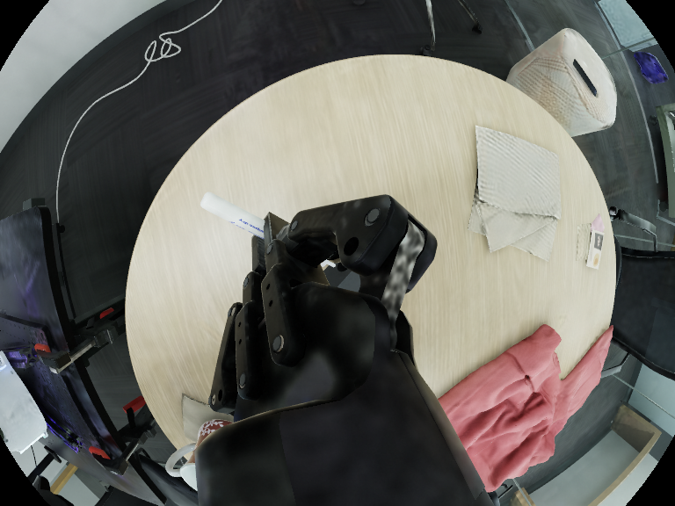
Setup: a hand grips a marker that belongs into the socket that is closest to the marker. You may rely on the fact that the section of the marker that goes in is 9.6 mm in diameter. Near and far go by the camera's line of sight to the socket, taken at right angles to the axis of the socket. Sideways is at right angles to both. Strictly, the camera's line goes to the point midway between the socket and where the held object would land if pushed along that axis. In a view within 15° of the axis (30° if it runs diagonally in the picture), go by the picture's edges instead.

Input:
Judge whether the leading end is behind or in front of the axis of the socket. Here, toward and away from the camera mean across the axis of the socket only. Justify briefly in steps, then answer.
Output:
Leading end at (335, 266), socket at (343, 265)
Gap along the axis ≈ 20.2 mm
Pushed straight in, it lands at (348, 280)
Its miss has a component of 14.1 px toward the viewer
Scale that way ≈ 0.87 px/mm
Offset = 14.1 / 0.87 = 16.2 mm
So: In front
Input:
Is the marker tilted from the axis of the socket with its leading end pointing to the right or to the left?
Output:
Right
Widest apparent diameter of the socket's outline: 15 px
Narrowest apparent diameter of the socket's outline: 10 px
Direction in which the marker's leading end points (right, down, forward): [0.72, 0.39, 0.58]
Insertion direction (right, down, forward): [0.51, 0.58, 0.64]
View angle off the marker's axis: 54°
